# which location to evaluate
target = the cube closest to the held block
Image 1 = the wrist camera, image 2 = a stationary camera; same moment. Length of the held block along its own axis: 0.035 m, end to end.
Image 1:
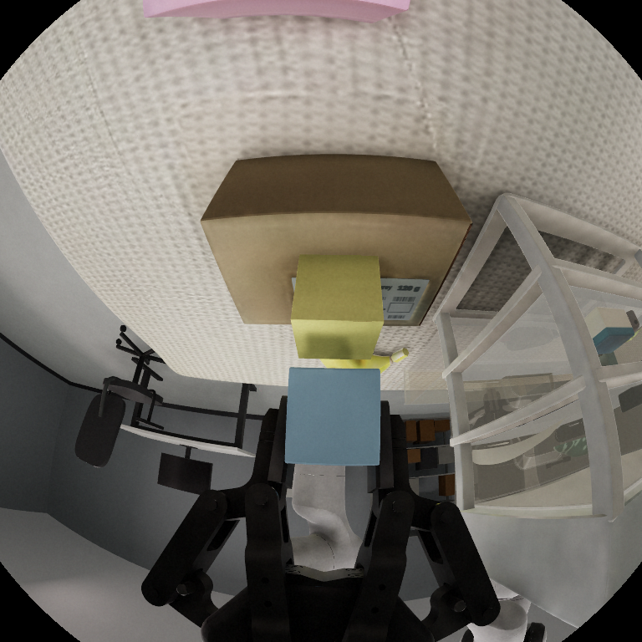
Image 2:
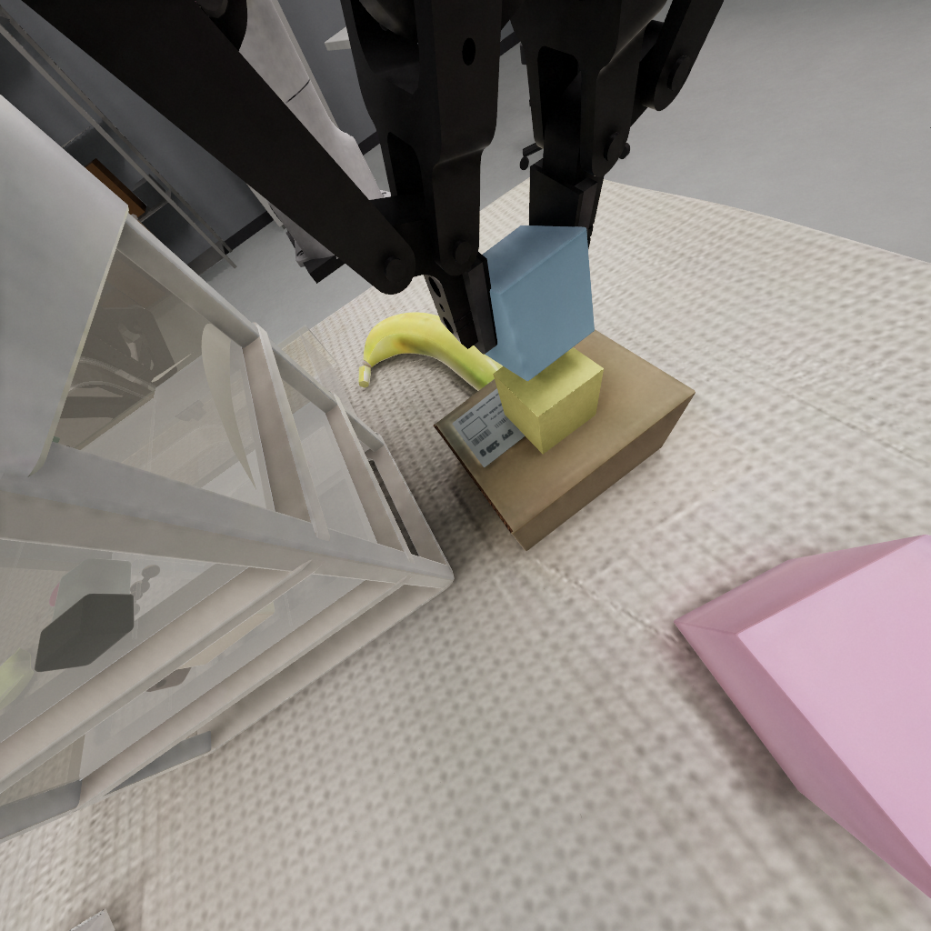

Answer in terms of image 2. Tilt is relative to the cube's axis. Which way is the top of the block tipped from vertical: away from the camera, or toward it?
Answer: away
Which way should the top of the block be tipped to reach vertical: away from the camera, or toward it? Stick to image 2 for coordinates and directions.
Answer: toward
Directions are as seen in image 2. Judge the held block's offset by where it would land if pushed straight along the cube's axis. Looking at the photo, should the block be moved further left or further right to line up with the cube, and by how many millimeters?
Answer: Further right, 2.8 mm
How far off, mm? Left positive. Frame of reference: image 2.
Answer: 2.8 mm
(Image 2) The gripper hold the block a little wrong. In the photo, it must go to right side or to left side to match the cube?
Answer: Right side
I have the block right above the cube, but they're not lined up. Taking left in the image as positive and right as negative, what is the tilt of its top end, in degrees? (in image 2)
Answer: 7°
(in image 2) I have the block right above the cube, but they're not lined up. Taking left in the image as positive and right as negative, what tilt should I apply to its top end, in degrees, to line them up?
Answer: -7°
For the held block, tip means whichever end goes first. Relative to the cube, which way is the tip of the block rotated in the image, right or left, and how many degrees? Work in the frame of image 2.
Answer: Right, 7 degrees
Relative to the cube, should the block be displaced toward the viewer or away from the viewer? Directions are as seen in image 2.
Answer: Toward the viewer
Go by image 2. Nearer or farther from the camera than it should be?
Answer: farther
